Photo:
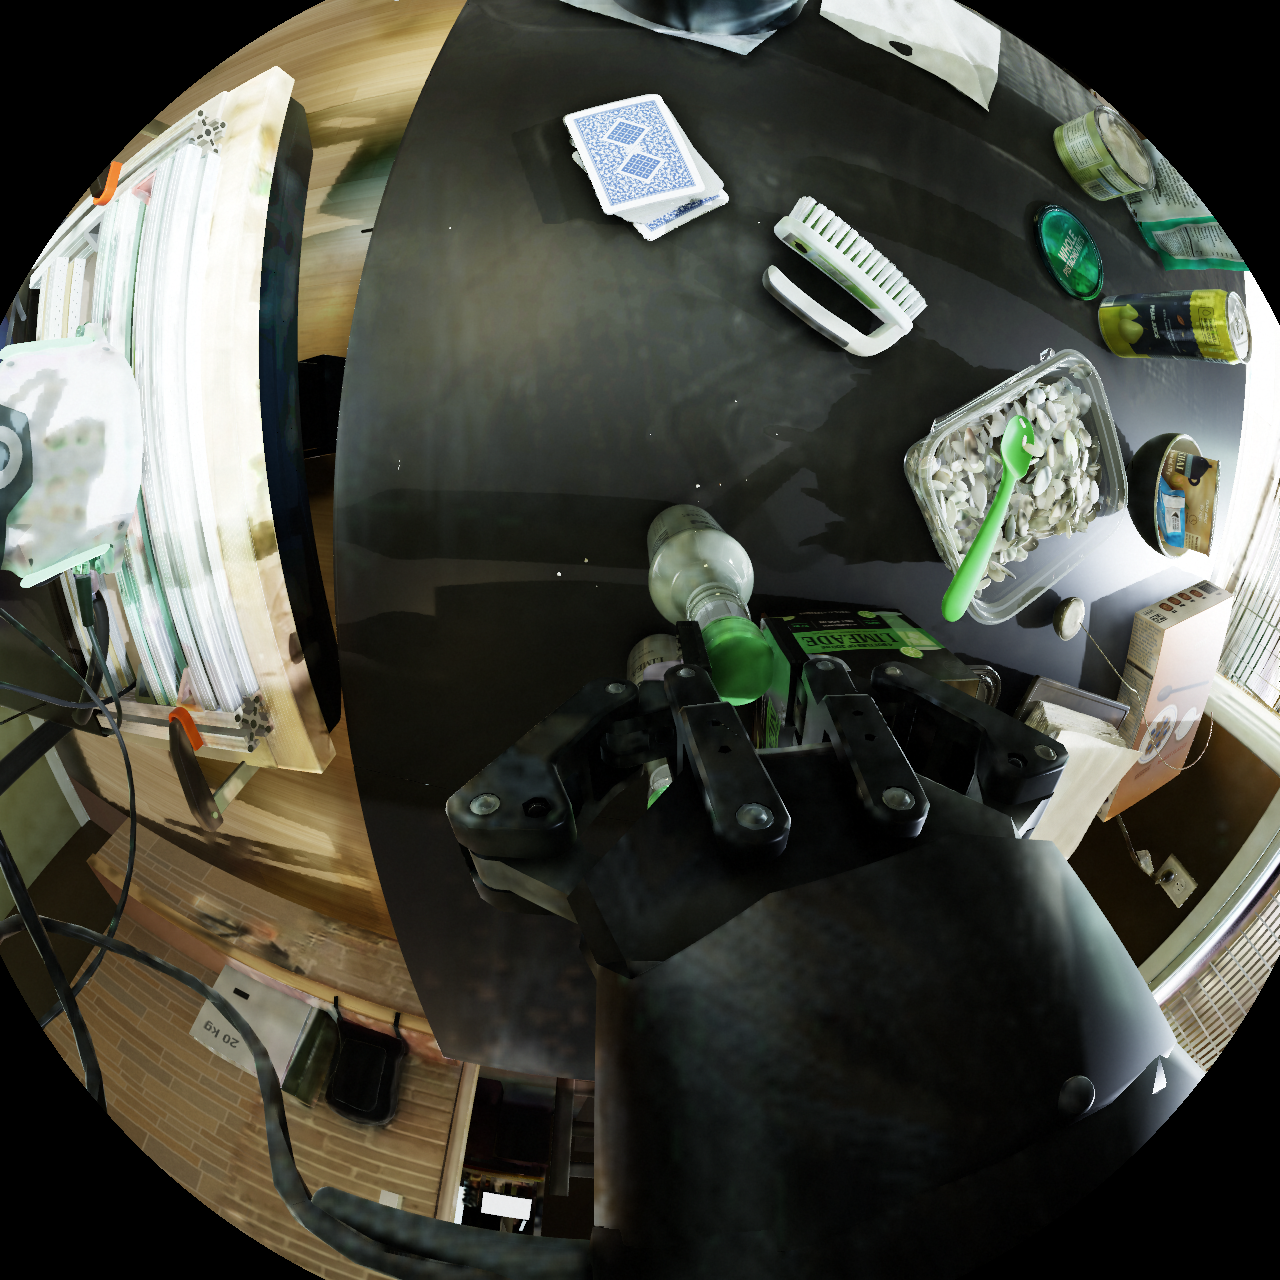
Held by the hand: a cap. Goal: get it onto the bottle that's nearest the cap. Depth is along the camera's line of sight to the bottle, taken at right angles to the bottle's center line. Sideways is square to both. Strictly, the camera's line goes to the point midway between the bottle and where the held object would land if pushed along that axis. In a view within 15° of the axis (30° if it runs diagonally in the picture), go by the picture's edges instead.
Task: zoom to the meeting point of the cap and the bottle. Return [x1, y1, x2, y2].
[660, 590, 790, 720]
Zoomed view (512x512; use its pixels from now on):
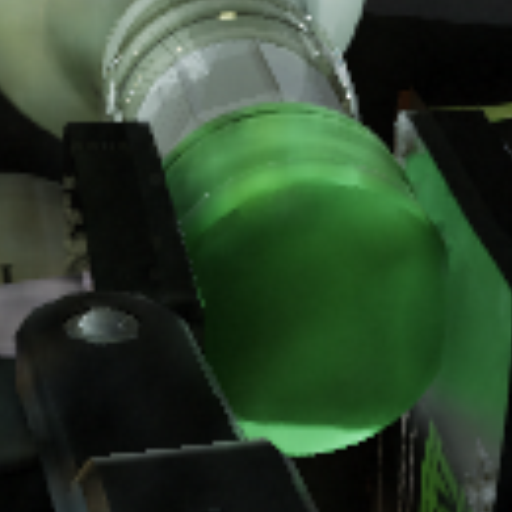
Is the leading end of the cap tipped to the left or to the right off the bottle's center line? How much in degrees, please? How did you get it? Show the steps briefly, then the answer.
Leading end at [273, 232]
10 mm back along its center line: [294, 284]
If it were straight, that would be at [294, 284]
The difference has a component of 0.4 px to the left
At about 11.98 px/mm, that's 0.4 / 11.98 = 0.0 mm
Its tail end leans asin(0.0 / 10) = 0° that way
Answer: 0°
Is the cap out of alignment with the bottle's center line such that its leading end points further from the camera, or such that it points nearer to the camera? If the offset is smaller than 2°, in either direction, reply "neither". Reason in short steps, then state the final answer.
Leading end at [273, 232]
10 mm back along its center line: [294, 284]
If it were straight, that would be at [294, 284]
The difference has a component of 0.4 px nearer to the camera
At about 10.48 px/mm, that's 0.4 / 10.48 = 0.0 mm
Its tail end leans asin(0.0 / 10) = 0° that way
Answer: neither
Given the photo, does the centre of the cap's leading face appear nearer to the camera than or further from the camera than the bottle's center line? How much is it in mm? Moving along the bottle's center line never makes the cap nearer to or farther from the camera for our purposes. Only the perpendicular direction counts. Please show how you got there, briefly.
Leading end at [273, 232], bottle at [261, 197]
Gap along the axis ≈ 1.8 mm
Pushed straight on, it lands at [270, 224]
Its miss has a component of 28.2 px further from the camera
Scale that way ≈ 10.1 px/mm
Offset = 28.2 / 10.1 = 2.8 mm
Answer: 2.8 mm further
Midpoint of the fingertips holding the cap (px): [266, 212]
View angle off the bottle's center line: 26°
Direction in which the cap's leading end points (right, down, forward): [-0.01, -0.41, 0.91]
